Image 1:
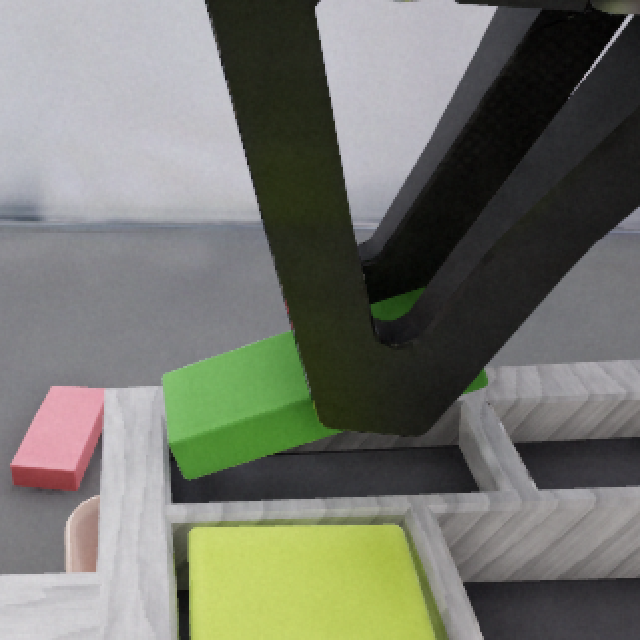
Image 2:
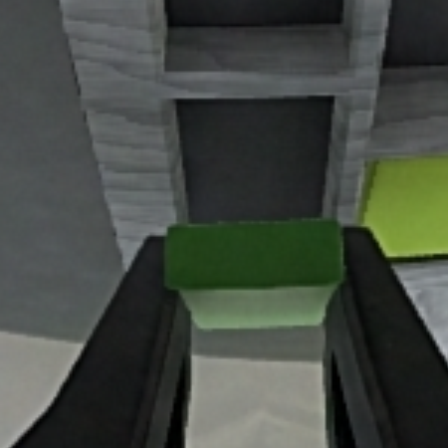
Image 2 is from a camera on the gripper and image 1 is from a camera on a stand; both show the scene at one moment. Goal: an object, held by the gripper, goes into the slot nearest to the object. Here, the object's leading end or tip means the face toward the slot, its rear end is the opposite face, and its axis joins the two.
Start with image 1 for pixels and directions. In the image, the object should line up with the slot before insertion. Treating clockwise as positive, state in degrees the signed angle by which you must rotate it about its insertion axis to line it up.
+1.7°
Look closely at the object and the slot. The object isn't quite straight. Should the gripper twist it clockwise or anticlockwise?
clockwise
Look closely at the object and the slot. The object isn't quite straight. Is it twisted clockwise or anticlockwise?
anticlockwise
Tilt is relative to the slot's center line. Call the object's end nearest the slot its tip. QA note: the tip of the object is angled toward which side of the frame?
Right
